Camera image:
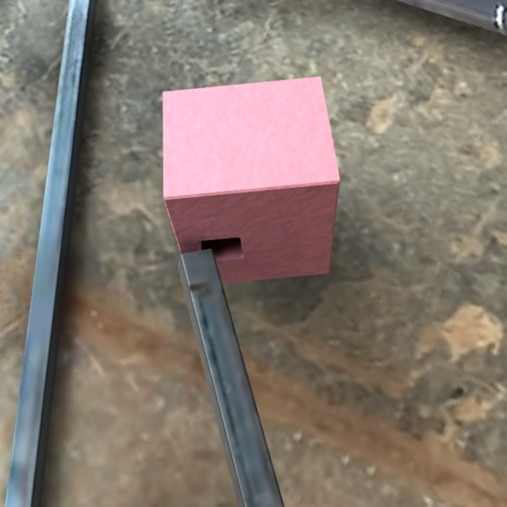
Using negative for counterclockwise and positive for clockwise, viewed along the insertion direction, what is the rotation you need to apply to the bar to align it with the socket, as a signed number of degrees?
-13°
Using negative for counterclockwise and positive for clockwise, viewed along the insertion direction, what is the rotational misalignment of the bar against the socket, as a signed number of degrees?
+13°
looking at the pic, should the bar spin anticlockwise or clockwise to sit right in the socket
anticlockwise
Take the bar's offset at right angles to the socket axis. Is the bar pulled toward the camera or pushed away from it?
pulled
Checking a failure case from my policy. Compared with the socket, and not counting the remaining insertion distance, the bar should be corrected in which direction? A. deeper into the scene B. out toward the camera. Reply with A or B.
A
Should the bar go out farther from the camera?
Yes
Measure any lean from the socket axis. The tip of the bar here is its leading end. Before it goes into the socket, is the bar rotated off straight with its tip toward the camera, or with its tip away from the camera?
It's rotated with its tip toward the camera.
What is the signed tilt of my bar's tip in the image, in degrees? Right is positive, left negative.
-12°
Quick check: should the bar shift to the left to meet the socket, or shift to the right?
It should shift to the right.
